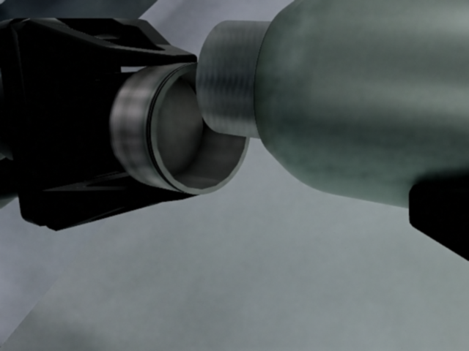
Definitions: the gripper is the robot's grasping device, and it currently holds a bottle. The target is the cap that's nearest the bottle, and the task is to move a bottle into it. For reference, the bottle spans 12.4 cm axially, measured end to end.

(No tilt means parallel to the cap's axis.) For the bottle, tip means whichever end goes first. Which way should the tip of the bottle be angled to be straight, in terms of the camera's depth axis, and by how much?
Away from the camera, 15.0°
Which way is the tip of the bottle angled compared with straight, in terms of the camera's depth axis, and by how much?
Toward the camera, 15.0°
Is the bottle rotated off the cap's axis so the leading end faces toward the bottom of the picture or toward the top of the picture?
Up
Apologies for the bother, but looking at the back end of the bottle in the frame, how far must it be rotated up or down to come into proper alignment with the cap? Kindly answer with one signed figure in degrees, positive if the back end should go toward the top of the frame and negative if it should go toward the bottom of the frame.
+4.0°
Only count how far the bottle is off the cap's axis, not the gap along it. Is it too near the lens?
No
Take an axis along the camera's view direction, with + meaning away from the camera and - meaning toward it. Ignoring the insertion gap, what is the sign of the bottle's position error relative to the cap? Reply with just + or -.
+
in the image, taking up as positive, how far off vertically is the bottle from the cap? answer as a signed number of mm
+19.9 mm
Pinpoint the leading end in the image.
x=227, y=77
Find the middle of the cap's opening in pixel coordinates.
x=204, y=129
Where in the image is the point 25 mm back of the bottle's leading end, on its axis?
x=287, y=83
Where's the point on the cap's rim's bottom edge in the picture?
x=203, y=189
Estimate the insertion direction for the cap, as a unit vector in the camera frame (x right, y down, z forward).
[-0.70, -0.11, 0.71]
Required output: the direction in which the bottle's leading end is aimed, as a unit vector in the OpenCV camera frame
[-0.85, -0.16, 0.49]
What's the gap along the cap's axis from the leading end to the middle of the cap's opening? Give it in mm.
8.8 mm
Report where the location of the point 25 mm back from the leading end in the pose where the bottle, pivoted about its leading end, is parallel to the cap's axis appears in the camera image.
x=277, y=77
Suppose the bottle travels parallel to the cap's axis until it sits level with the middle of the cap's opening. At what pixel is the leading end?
x=212, y=78
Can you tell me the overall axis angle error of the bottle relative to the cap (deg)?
15.5
